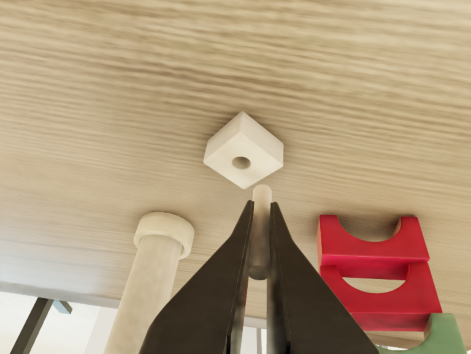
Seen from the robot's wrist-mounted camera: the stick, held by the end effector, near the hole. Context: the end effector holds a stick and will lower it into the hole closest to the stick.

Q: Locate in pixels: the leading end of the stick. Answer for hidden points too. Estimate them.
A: [262, 191]

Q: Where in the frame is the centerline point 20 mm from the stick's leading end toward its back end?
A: [261, 219]

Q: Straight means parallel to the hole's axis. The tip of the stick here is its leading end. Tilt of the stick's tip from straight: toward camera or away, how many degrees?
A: Away, 11°

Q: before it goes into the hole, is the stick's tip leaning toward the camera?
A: no

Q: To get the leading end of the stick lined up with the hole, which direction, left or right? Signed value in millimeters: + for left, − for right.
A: 12

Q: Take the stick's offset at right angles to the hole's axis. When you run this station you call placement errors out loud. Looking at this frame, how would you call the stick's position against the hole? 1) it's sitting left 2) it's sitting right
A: 2

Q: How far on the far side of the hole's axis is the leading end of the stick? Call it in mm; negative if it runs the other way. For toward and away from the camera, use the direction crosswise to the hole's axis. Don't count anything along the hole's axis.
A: 7

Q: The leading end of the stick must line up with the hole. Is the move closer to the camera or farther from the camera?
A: closer
